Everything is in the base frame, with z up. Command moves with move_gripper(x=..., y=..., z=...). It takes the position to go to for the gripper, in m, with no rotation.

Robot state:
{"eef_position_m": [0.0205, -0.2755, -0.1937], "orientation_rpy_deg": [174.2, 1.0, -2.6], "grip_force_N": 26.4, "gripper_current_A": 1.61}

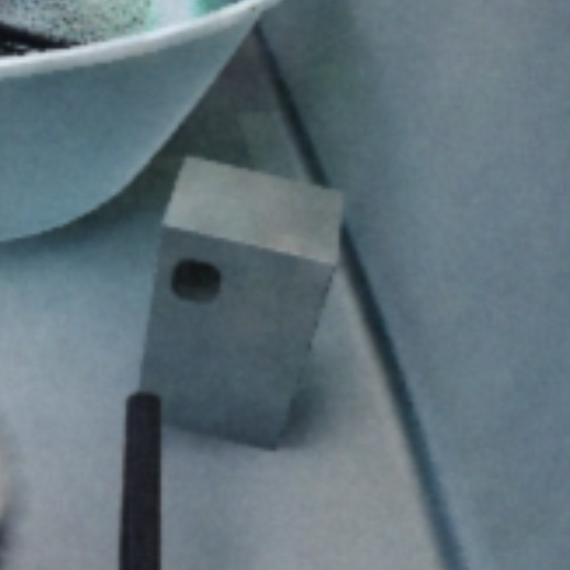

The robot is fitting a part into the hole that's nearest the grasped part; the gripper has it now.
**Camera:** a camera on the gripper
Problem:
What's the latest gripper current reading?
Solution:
1.61 A

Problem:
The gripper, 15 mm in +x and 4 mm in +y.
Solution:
move_gripper(x=0.0355, y=-0.2715, z=-0.1937)
